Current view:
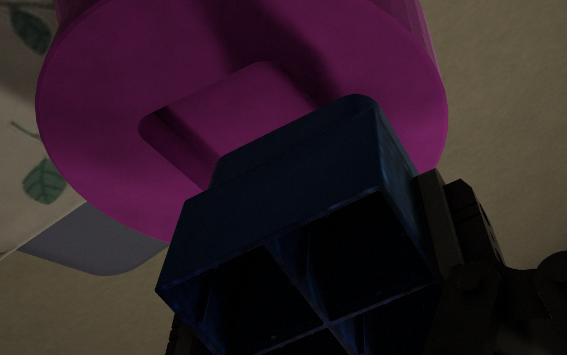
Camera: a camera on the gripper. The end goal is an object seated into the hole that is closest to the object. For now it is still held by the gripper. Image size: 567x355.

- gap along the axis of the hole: 29.1 mm

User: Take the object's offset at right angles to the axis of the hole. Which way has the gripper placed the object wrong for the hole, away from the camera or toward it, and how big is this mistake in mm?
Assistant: Toward the camera, 7.2 mm.
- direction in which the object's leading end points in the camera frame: [-0.02, -0.50, 0.87]

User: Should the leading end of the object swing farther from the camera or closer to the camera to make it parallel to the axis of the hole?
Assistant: closer

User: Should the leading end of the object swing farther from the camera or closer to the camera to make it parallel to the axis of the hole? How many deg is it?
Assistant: 15 degrees closer
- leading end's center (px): [329, 194]
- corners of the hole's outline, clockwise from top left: [126, 124], [274, 53], [362, 161], [231, 214]
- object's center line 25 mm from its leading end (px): [328, 245]
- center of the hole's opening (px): [250, 144]

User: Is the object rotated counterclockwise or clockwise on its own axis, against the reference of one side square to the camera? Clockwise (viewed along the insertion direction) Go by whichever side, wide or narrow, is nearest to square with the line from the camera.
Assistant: counterclockwise
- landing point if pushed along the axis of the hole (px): [325, 130]
